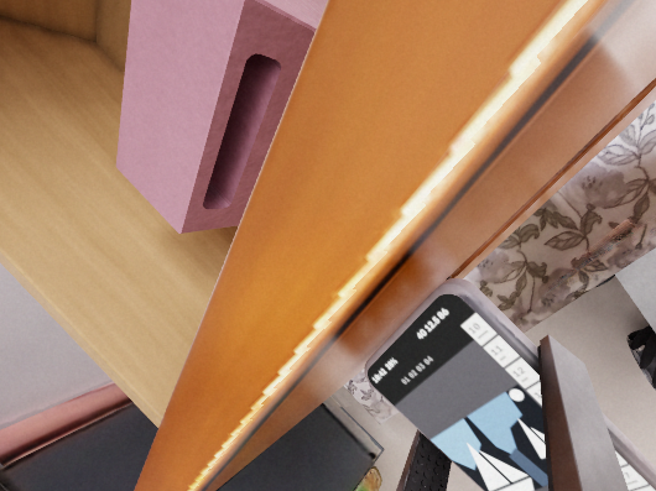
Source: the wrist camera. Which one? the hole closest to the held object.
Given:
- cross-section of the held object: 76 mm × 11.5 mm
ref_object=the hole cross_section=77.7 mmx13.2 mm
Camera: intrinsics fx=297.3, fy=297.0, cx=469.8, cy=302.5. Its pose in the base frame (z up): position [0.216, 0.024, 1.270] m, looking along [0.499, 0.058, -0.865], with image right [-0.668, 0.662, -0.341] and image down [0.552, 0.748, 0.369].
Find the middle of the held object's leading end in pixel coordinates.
(400, 325)
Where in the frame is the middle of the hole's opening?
(237, 144)
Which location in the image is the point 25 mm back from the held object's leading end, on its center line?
(441, 364)
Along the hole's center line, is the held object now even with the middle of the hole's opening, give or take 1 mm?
no
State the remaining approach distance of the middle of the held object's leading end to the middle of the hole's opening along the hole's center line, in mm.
104 mm
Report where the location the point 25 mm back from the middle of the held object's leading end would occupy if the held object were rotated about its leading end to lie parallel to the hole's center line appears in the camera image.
(438, 366)
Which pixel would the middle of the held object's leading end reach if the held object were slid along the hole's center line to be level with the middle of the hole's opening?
(233, 141)
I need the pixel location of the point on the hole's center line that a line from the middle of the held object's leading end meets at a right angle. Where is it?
(401, 324)
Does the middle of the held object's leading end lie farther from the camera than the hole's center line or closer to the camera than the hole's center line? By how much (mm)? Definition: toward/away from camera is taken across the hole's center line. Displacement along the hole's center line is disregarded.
2 mm closer
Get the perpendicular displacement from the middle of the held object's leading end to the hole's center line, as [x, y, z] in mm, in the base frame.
[1.4, 0.0, -2.0]
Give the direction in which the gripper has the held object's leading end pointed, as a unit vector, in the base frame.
[0.05, -1.00, 0.04]
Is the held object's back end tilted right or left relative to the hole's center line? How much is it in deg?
4 deg right
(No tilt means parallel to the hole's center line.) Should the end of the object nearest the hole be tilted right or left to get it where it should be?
right
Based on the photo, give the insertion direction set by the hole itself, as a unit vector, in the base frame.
[0.00, -1.00, 0.00]
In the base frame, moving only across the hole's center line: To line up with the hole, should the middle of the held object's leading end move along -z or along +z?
-z
